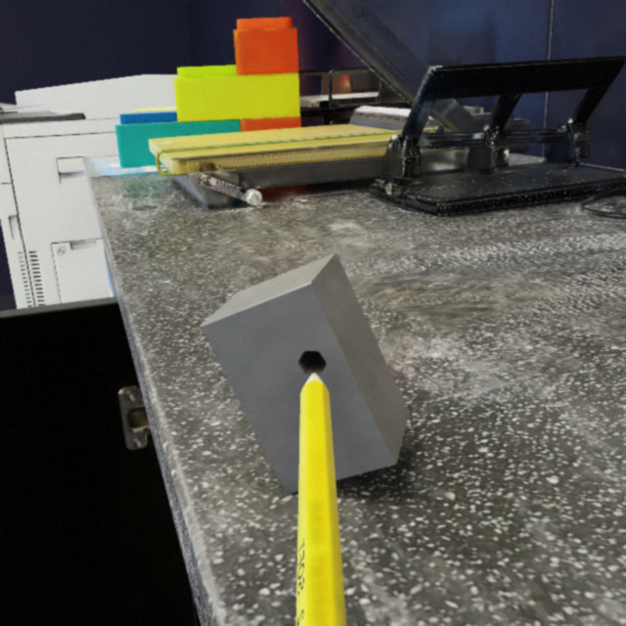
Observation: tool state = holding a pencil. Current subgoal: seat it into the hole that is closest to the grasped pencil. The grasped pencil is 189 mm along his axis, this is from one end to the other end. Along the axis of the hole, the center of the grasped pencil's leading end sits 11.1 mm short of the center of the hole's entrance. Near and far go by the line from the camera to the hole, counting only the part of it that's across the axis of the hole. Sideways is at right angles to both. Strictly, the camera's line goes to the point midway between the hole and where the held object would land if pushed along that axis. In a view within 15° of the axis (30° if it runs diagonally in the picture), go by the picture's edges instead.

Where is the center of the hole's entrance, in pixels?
(312, 363)

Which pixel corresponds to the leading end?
(314, 372)

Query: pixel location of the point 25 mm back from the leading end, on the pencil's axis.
(315, 412)

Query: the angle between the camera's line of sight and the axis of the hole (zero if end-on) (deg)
28

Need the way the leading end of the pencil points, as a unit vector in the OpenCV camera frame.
[-0.01, -0.31, 0.95]

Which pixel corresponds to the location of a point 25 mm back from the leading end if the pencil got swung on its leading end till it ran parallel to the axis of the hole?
(289, 413)

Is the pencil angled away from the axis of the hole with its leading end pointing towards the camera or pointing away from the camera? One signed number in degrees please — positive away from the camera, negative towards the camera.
9

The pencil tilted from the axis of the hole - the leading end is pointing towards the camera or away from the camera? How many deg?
9 degrees away

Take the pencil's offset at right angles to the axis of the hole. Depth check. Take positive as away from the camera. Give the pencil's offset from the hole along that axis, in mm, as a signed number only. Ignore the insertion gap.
-3.8

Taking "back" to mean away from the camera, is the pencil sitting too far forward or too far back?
too far forward

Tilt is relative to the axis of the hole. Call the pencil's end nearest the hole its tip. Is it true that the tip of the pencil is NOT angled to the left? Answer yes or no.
no

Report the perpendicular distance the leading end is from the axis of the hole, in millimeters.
4.2
